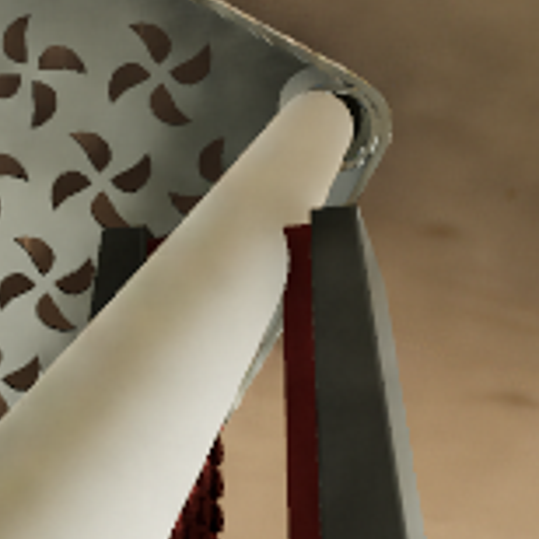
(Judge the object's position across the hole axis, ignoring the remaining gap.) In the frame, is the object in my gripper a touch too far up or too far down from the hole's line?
up
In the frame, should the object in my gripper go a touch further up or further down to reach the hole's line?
down
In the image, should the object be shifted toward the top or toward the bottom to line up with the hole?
Toward the bottom
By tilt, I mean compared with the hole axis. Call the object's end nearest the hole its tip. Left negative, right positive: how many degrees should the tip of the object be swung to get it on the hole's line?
-12°
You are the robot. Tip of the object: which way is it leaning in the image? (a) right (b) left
a
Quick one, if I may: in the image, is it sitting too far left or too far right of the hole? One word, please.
left
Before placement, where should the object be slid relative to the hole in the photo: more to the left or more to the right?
It should be slid more to the right.
